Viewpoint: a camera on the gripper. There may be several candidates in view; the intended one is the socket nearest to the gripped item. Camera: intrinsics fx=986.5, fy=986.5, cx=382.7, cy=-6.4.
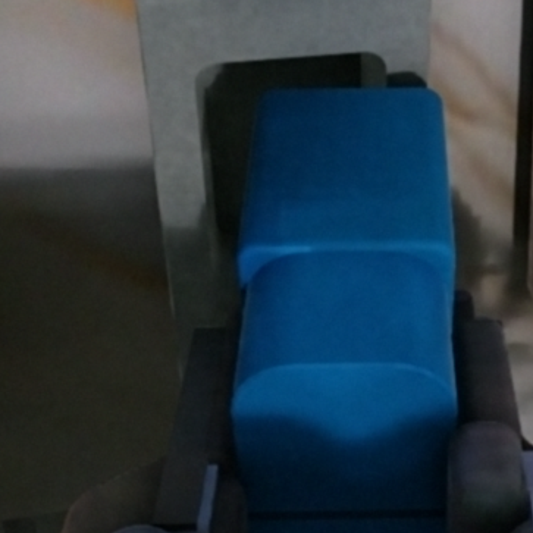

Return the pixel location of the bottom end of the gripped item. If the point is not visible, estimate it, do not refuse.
(352, 226)
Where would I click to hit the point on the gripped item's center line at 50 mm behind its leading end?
(348, 471)
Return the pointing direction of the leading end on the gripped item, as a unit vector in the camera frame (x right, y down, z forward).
[-0.01, -0.50, 0.86]
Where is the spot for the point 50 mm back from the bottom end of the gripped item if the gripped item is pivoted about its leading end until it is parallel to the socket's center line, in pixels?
(399, 451)
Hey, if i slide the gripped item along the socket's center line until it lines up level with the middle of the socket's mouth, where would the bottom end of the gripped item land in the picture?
(349, 209)
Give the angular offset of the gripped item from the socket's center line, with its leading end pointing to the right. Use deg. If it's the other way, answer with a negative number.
9
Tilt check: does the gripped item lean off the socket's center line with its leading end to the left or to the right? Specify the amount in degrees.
Right, 9°
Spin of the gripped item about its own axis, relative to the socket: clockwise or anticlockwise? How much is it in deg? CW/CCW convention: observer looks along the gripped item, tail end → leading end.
Anticlockwise, 1°
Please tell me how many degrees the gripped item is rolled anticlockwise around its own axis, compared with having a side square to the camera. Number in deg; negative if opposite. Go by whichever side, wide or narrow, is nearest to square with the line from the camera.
2
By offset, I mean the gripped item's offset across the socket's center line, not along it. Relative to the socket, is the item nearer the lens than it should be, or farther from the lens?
Farther
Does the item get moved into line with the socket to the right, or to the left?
left
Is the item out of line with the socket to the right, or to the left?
right
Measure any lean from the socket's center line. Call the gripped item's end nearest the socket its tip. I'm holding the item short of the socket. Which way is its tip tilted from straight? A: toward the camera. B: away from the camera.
A
